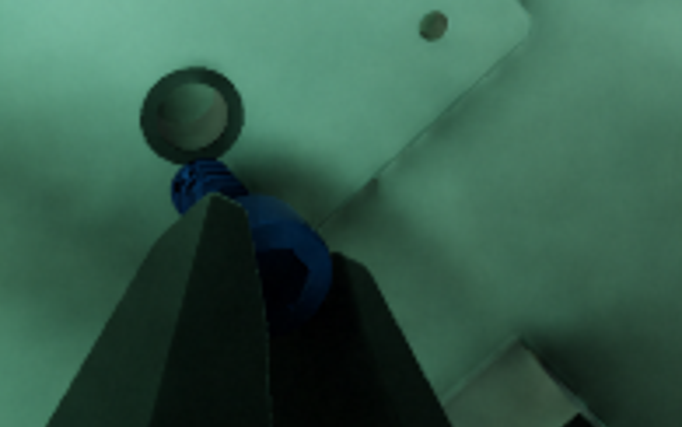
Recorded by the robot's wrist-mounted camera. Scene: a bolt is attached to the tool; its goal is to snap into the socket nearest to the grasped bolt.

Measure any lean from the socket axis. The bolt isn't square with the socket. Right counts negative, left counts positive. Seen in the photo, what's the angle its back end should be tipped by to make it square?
7°

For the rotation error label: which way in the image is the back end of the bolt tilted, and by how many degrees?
Right, 7°

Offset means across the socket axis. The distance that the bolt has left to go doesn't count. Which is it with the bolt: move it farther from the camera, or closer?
Move it closer to the camera, 8.2 mm.

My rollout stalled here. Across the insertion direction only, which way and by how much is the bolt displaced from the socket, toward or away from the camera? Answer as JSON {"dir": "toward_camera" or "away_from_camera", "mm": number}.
{"dir": "away_from_camera", "mm": 8.2}

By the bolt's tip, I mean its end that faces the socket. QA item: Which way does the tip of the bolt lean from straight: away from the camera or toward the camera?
The tip leans 2° away from the camera.

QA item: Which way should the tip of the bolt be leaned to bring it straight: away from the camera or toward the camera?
The tip should be leaned 2° toward the camera.
